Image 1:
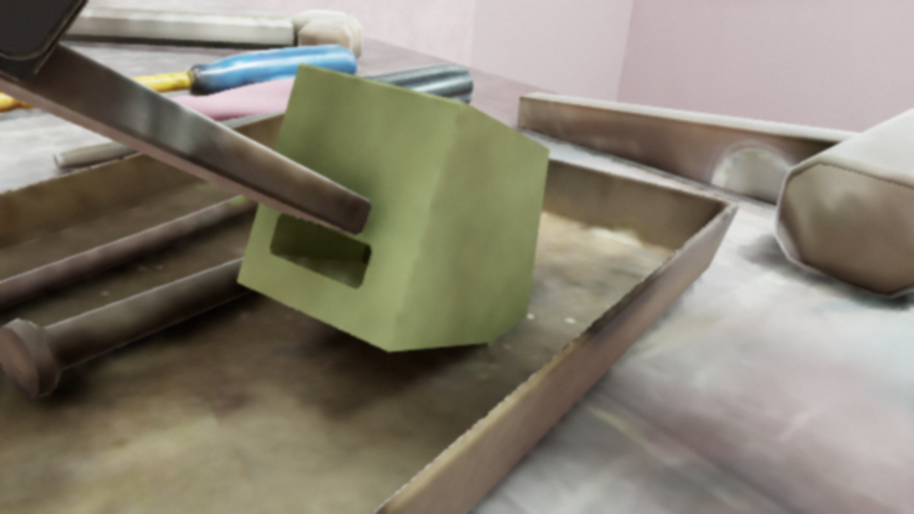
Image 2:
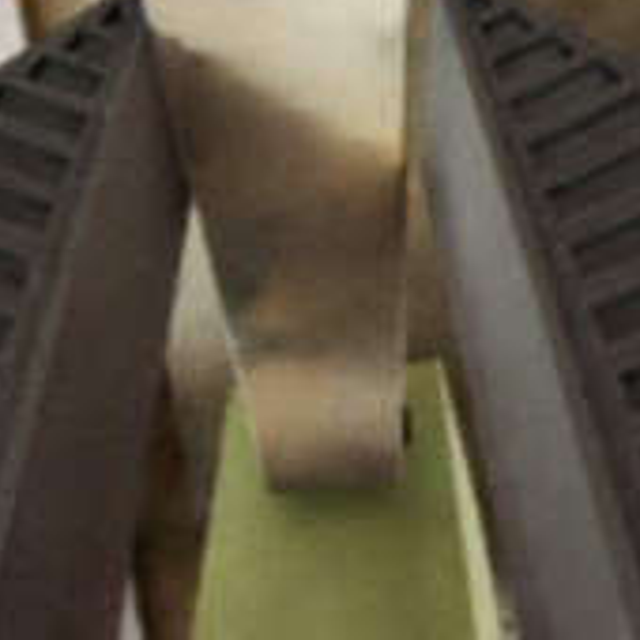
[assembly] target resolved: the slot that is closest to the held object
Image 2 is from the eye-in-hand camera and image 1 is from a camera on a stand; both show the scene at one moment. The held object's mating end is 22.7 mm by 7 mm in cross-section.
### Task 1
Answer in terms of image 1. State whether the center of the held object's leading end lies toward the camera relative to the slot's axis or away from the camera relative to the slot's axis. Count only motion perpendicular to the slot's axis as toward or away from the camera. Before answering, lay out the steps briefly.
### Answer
Image 1: leading end at [328, 208], slot at [318, 249]
Image 2: leading end at [332, 470], slot at [340, 431]
Let g be the gap along the axis, d the offset away from image 1's camera, and s the offset downward in image 1
s ≈ -8.2 mm
In image 1 it looks -1.0 mm out along the axis: 0.63 g + 0.78 d + 0.03 s = -1.0
In image 2 it looks -3.2 mm across the axis (right is positive): 0.99 d + 0.12 s = -3.2
Solving: g = 1.6 mm, d = -2.2 mm
=> Toward
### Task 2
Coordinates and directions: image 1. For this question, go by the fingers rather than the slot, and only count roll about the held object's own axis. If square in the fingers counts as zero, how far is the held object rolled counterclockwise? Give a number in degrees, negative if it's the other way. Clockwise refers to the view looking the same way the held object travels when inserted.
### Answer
+1
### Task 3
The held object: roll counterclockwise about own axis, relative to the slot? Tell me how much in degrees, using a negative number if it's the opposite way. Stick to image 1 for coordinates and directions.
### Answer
+3
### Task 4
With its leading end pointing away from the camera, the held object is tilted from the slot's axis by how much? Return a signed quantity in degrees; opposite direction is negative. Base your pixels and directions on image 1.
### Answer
-9
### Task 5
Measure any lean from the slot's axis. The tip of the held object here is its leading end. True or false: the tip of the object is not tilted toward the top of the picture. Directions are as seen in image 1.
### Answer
True
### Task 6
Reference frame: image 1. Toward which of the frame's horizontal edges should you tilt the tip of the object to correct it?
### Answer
Toward the top edge
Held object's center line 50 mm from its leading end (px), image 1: [82, 95]
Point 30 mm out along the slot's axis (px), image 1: [201, 235]
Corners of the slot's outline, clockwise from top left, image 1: [280, 211], [373, 246], [359, 291], [268, 252]
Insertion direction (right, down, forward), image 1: [0.46, 0.07, 0.88]
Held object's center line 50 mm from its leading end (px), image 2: [312, 269]
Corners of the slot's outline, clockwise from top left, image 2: [274, 419], [408, 401], [412, 445], [270, 463]
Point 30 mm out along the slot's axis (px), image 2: [295, 304]
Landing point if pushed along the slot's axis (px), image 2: [335, 476]
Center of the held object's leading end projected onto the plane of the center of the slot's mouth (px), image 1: [333, 209]
